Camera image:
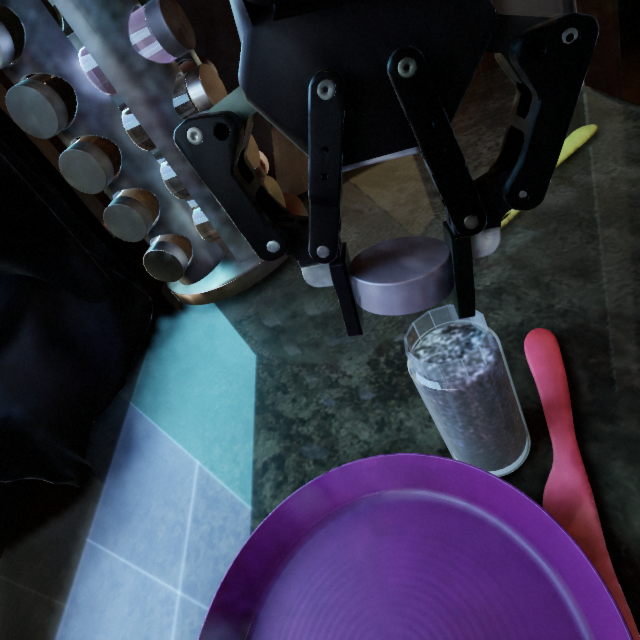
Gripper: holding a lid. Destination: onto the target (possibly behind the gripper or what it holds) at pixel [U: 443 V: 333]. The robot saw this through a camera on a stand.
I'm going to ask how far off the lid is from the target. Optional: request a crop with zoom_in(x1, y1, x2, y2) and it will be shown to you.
zoom_in(310, 210, 540, 440)
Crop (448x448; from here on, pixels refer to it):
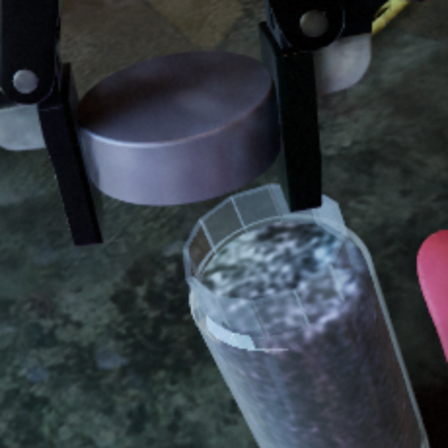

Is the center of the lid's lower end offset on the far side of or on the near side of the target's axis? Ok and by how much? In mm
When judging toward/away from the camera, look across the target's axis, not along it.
13.3 mm to the far side

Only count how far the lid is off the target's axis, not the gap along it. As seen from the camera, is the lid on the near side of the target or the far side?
far

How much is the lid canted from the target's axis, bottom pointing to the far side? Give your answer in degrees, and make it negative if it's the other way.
-7

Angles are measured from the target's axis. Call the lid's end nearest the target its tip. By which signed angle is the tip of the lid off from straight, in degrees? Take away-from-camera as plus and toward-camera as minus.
-7°

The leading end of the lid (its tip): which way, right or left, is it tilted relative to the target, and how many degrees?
Left, 12°

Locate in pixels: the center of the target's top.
(260, 240)

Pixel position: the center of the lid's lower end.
(182, 152)

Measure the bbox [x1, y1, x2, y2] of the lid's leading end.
[88, 107, 280, 206]

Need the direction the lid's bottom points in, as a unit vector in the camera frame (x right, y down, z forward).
[0.24, 0.82, 0.51]

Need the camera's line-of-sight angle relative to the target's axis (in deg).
47

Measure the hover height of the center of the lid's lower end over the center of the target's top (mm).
21.3

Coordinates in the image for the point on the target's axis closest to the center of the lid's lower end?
(232, 172)

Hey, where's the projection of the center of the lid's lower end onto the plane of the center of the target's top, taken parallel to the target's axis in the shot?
(212, 218)
